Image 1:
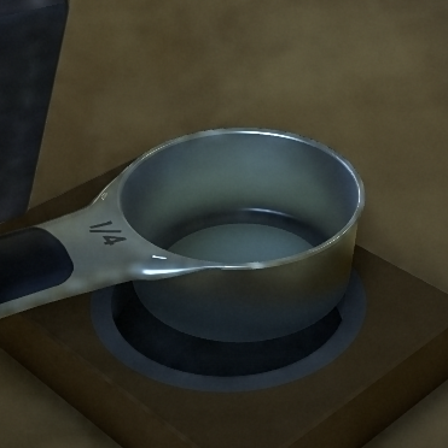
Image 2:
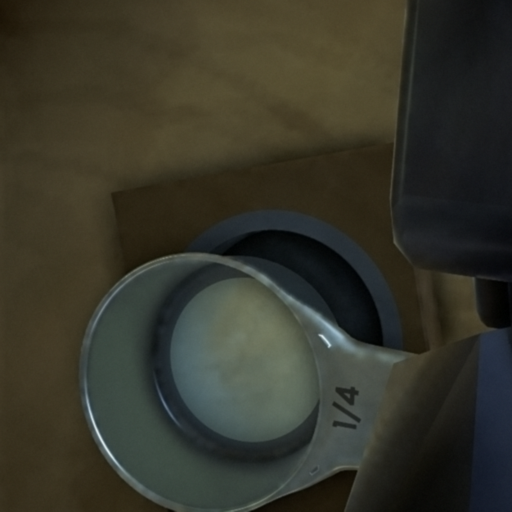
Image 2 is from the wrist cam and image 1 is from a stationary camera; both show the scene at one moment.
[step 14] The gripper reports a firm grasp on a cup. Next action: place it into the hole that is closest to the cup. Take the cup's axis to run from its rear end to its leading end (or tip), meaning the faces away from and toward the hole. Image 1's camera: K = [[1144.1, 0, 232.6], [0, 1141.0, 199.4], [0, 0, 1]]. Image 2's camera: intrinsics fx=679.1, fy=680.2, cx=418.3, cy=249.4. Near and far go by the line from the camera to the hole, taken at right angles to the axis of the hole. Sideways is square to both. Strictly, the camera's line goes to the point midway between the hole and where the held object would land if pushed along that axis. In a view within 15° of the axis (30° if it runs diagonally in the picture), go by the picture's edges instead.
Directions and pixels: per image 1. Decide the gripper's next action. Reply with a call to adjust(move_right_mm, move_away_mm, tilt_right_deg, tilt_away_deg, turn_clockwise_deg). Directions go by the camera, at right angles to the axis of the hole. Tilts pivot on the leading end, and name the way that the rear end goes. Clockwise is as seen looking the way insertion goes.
adjust(-3.2, -8.3, 0, 0, 0)
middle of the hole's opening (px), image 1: [228, 297]
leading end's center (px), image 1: [240, 275]
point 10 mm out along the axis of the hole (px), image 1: [227, 264]
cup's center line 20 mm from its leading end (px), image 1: [239, 209]
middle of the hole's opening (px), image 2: [274, 341]
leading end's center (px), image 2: [247, 359]
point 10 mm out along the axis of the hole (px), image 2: [257, 350]
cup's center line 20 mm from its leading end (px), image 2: [209, 380]
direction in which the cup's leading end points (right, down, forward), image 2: [0.19, -0.08, 0.98]
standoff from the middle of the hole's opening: 0.2 mm
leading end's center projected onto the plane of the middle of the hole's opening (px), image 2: [248, 359]
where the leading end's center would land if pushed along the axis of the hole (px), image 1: [240, 275]
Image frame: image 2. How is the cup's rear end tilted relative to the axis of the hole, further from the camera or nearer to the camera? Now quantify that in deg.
0°
